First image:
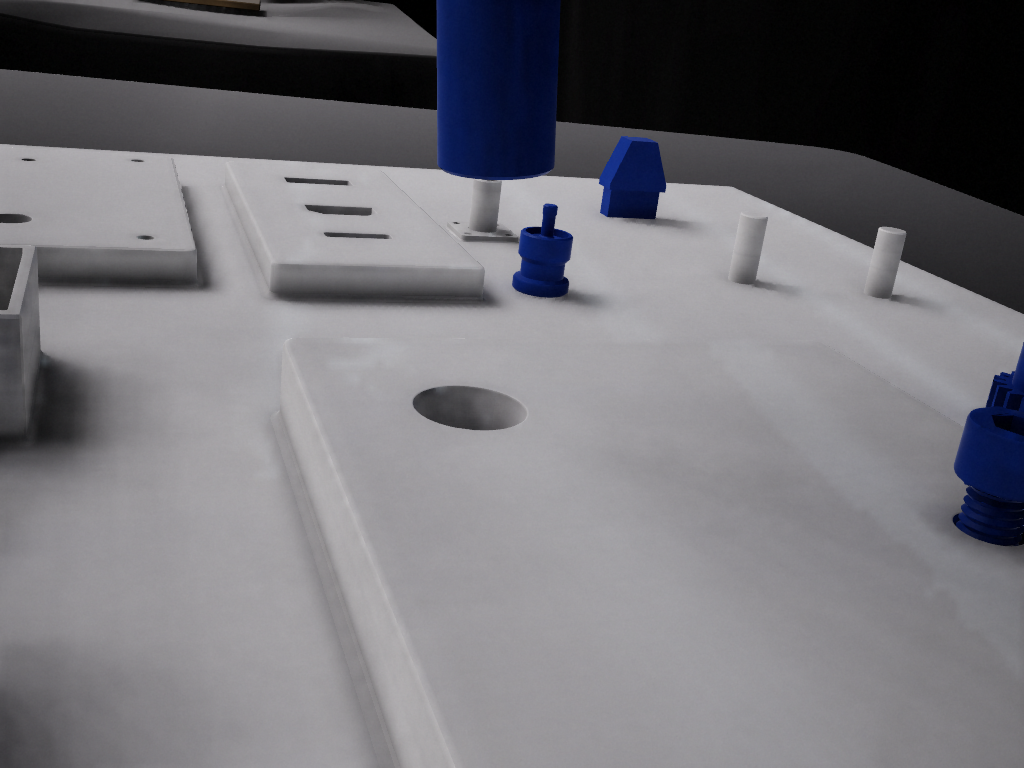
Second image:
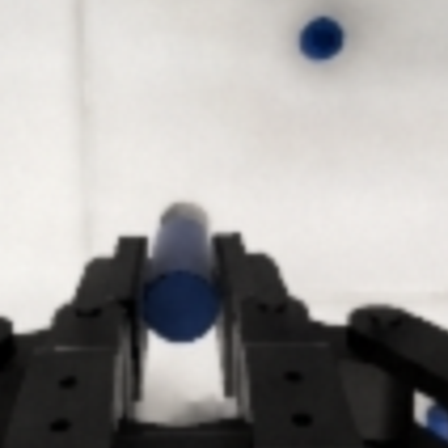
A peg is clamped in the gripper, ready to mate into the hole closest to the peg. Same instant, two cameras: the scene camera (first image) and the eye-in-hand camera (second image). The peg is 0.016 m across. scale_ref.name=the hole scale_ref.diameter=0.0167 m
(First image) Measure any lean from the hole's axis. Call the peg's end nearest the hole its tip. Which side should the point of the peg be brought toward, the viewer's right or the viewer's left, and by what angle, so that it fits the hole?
The viewer's left, 5°
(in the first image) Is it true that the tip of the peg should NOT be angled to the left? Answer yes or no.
no
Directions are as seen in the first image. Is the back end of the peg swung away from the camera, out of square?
No
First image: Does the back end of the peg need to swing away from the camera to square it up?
Yes
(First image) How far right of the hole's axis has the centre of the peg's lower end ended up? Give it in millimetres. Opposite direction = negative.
0
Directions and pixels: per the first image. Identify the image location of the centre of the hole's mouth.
(470,406)
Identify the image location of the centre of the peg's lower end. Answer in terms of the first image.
(495,168)
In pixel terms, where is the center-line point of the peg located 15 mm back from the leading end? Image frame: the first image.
(497,54)
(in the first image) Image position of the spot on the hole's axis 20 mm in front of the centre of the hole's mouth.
(484,276)
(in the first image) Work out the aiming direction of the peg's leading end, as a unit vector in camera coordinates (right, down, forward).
[-0.02, 0.92, 0.39]
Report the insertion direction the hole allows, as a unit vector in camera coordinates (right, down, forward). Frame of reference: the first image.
[-0.12, 0.93, 0.35]
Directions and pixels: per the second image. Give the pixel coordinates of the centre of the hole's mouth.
(184,226)
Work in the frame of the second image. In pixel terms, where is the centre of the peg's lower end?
(181,244)
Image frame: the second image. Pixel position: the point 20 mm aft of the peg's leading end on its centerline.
(181,266)
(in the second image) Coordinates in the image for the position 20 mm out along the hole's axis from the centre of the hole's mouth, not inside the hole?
(184,235)
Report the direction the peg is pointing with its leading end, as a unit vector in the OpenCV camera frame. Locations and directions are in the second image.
[0.00, -0.19, 0.98]
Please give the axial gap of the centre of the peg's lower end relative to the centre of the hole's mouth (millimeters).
35
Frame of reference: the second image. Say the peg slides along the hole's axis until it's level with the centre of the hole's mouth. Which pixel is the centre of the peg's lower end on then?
(183,226)
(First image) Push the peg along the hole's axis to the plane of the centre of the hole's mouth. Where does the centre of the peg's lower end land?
(469,405)
